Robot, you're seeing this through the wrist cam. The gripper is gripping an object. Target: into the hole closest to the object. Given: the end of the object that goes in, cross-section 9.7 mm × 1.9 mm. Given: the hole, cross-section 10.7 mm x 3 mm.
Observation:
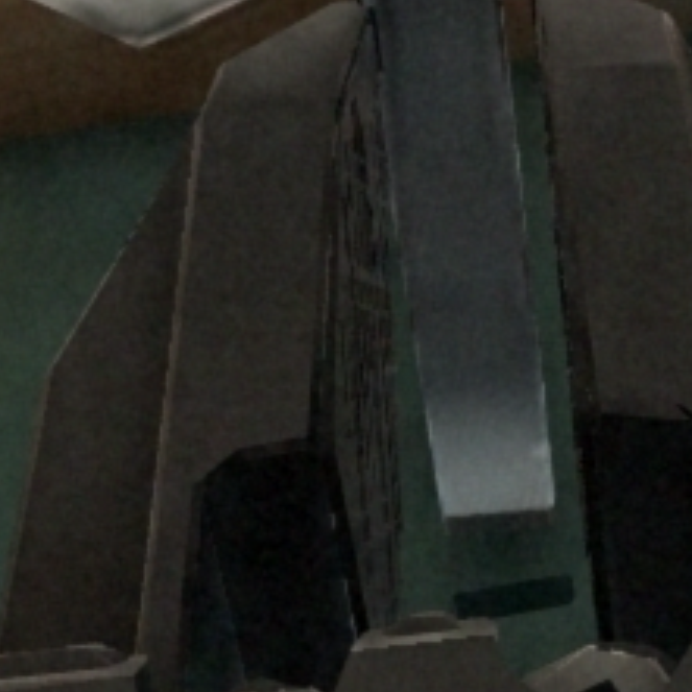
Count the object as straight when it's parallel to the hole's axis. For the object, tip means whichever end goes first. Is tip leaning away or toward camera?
toward
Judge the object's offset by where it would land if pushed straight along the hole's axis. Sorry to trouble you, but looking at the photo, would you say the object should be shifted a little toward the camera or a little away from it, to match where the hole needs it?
toward
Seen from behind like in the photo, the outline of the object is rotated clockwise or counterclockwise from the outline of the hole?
clockwise
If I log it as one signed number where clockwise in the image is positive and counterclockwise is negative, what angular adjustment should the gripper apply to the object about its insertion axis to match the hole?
-5°
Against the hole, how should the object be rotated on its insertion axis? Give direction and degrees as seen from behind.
Anticlockwise 5°
